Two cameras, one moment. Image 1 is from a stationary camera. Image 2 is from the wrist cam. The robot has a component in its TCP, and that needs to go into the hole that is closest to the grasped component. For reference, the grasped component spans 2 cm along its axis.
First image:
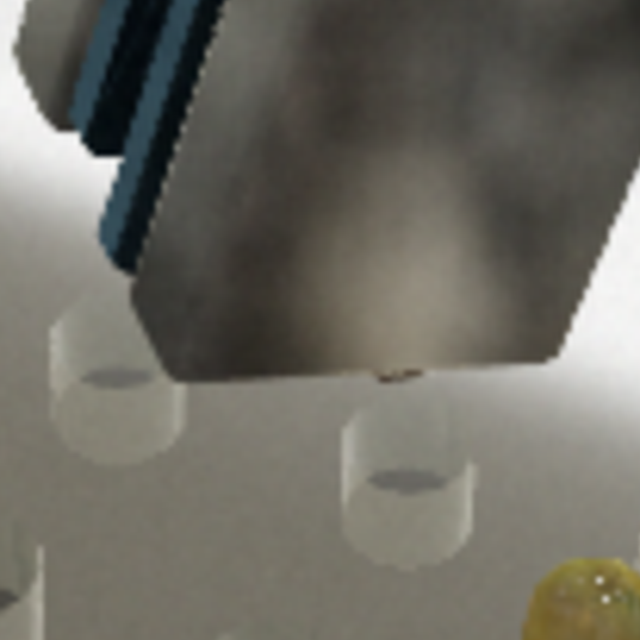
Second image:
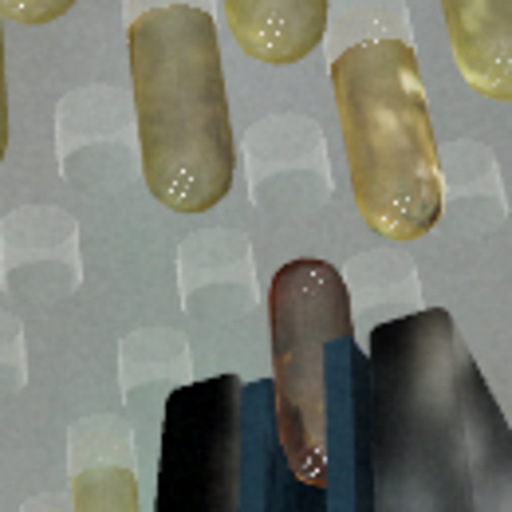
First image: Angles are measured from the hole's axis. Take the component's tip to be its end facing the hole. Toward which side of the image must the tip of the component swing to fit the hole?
Right
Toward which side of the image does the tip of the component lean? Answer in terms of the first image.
Left
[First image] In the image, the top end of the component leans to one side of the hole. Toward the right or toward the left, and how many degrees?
Toward the right, 8°
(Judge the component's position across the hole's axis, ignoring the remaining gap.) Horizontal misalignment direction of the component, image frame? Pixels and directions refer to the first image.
left
